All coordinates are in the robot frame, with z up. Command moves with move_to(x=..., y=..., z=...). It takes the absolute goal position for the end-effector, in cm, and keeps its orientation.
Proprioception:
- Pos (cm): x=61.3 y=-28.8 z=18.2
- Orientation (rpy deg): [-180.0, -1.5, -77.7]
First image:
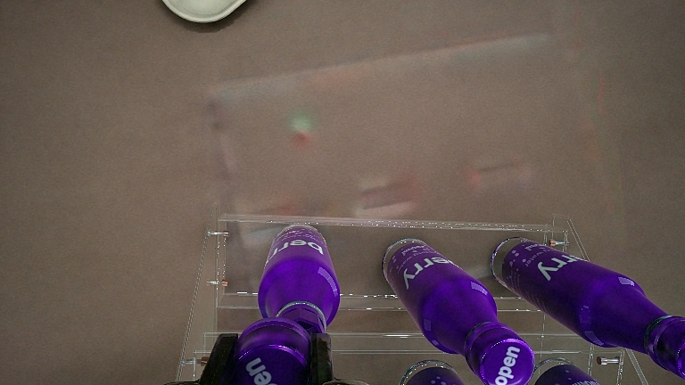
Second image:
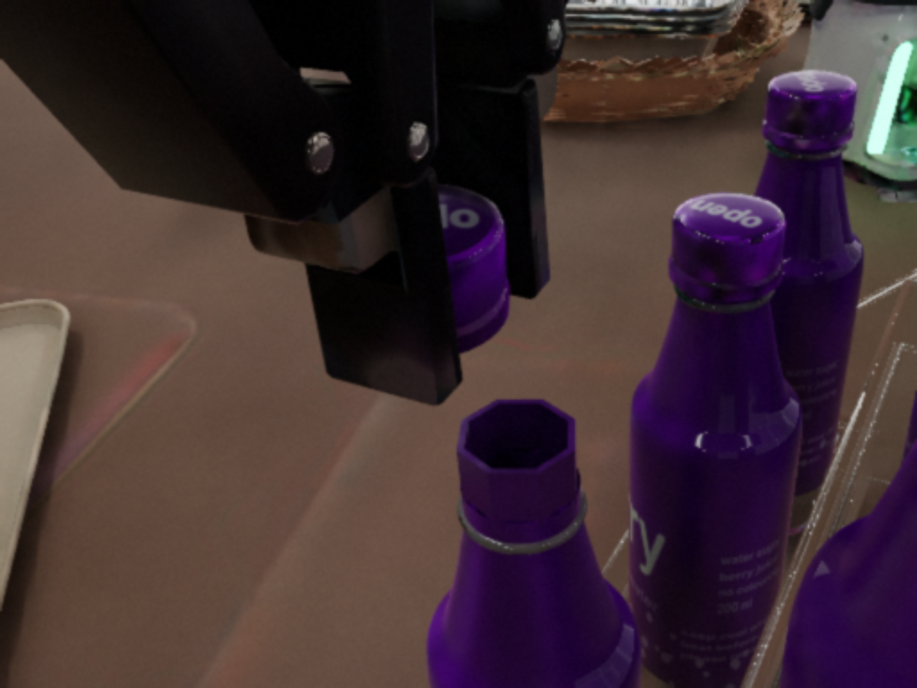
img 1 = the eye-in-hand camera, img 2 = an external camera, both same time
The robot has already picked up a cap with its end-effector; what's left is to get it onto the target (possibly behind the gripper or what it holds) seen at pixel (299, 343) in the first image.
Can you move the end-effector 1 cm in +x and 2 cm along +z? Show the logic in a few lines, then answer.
Now at x=61.3 y=-28.8 z=18.2
Move by x=1.0 y=0.0 z=2.0
x: 61.3 + 1.0 = 62.3
y: -28.8 + 0.0 = -28.8
z: 18.2 + 2.0 = 20.2
=> move_to(x=62.3, y=-28.8, z=20.2)
